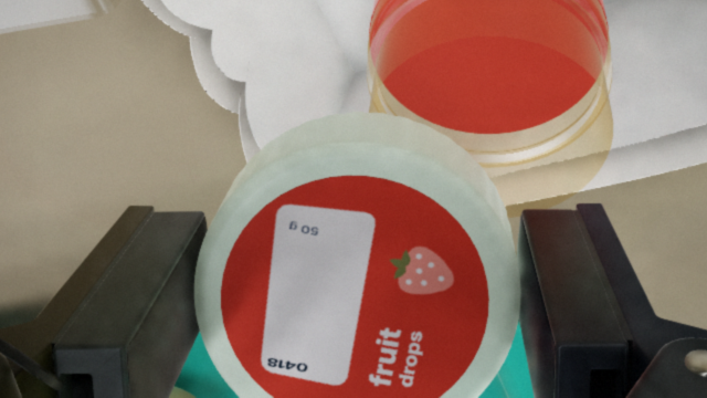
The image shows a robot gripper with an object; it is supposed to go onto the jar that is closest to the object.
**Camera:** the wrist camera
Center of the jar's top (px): (489, 135)
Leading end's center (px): (364, 254)
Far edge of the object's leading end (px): (359, 389)
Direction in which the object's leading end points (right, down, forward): [0.00, -0.17, 0.98]
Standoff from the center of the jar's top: 18.0 mm
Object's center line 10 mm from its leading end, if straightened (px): (358, 299)
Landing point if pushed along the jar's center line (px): (373, 183)

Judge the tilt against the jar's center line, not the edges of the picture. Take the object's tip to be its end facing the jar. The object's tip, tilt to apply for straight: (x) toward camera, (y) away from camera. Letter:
x

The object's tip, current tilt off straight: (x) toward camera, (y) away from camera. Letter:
y

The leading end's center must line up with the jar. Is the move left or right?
Right

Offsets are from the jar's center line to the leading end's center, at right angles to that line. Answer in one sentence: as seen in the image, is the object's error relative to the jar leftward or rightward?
Its error is leftward.

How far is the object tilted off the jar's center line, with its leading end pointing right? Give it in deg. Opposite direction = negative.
-1

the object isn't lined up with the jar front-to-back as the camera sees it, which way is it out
back, away from the camera

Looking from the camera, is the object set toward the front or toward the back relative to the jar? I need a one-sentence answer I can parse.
It is set toward the back.
